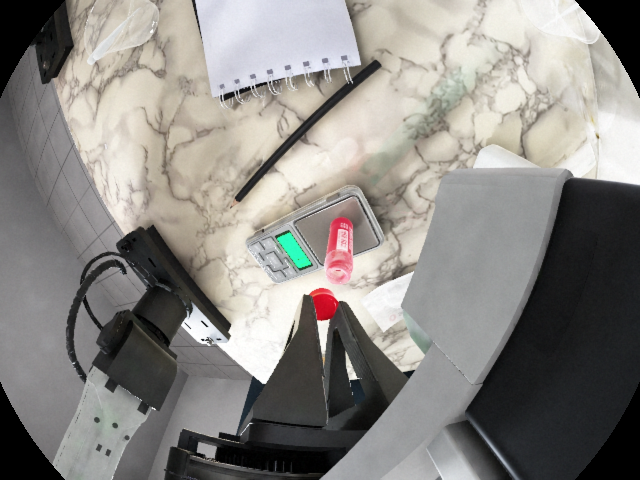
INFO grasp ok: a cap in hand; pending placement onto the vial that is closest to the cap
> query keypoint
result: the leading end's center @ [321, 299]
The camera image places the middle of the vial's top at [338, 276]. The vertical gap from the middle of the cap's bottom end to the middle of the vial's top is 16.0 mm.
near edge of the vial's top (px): [339, 266]
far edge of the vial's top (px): [336, 285]
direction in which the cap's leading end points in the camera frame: [-0.09, -0.34, 0.94]
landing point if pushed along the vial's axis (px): [323, 280]

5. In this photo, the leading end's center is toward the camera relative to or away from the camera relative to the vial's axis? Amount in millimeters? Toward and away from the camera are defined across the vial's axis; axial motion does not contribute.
away, 5 mm

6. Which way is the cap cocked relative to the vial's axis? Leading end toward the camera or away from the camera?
away

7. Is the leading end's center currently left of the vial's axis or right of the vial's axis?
left

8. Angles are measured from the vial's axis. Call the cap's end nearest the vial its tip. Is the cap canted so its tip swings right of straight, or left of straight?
Left
